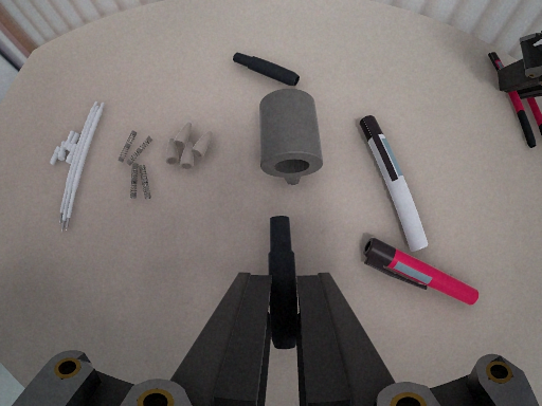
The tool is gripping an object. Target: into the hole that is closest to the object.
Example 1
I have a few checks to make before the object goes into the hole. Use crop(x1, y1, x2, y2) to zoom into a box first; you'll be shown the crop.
crop(190, 90, 420, 320)
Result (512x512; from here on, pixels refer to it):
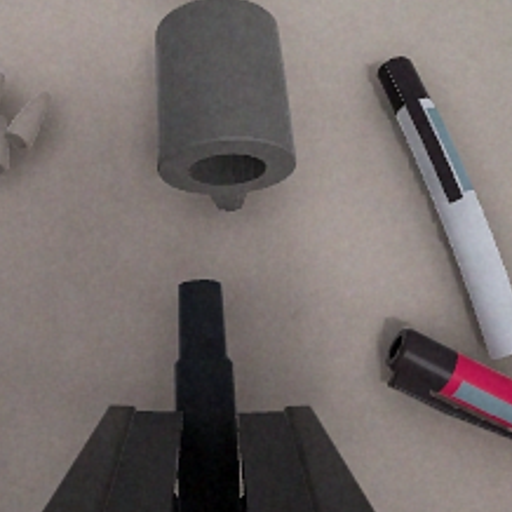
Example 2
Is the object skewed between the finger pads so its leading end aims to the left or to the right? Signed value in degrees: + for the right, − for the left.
-3
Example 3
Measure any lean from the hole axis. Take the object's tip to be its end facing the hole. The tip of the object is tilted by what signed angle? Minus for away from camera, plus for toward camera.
-4°
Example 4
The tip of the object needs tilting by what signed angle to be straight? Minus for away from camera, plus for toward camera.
+4°
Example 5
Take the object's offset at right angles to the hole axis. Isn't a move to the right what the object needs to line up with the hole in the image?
Yes
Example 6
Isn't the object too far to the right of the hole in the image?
No
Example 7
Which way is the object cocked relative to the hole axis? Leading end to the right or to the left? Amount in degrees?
1° left
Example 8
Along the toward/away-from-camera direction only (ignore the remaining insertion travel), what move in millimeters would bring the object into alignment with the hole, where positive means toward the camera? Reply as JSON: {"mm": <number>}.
{"mm": -6}
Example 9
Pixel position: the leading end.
[199, 285]
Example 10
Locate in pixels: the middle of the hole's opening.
[227, 170]
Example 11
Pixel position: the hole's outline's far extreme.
[227, 185]
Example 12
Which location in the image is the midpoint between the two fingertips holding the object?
[209, 475]
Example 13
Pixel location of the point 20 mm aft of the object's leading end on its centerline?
[204, 397]
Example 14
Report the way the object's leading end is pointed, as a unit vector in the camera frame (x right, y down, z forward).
[-0.04, -0.95, 0.32]
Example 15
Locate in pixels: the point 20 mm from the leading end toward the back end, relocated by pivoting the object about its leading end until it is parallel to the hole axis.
[204, 397]
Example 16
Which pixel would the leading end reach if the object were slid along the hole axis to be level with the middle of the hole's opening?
[194, 160]
